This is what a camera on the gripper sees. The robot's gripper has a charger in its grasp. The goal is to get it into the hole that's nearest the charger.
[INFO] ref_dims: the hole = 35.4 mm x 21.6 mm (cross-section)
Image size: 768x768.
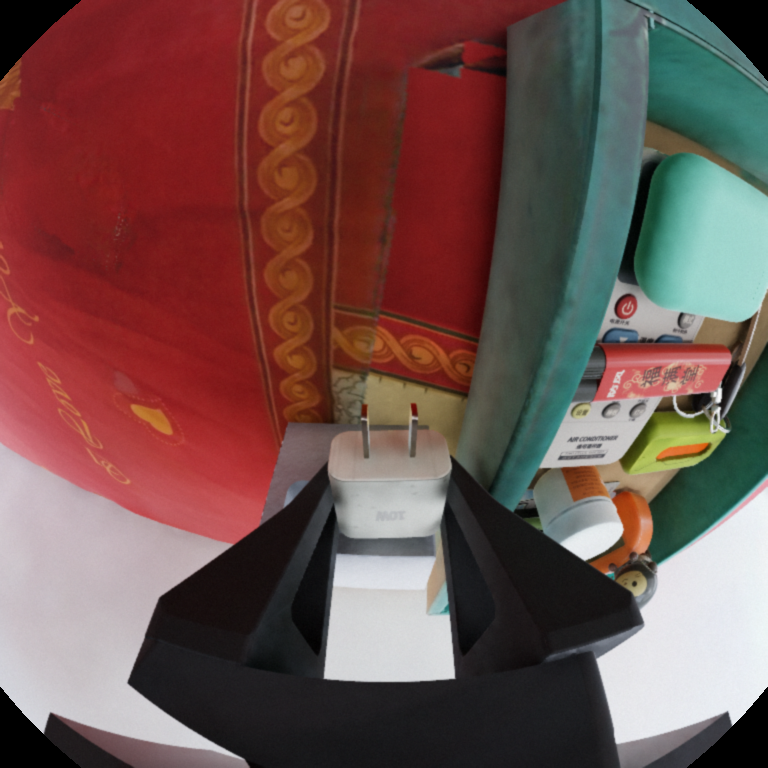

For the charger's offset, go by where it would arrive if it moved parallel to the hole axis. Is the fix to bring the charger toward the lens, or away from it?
Away from the lens, 10.4 mm.
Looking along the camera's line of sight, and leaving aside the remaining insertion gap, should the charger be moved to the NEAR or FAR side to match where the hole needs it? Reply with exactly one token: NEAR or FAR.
FAR
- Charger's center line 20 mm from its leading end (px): (389, 477)
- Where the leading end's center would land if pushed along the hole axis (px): (389, 520)
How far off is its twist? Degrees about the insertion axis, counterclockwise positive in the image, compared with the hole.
+3
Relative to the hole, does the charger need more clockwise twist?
Yes.
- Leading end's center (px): (389, 514)
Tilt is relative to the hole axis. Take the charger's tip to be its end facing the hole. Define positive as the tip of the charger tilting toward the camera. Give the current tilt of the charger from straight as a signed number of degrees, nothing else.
9
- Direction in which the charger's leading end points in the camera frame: [0.01, 0.84, 0.54]
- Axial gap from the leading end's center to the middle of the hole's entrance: 5.4 mm
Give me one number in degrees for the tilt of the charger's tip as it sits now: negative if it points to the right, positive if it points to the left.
+2°
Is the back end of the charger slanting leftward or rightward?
It slants rightward.
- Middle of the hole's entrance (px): (329, 506)
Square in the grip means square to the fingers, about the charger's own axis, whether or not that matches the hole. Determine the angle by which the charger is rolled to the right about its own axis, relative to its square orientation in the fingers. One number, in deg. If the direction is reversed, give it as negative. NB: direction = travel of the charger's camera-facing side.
+1
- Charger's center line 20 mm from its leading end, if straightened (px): (388, 485)
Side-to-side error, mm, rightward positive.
20.7 mm
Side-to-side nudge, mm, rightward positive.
-20.7 mm
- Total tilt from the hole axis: 9°
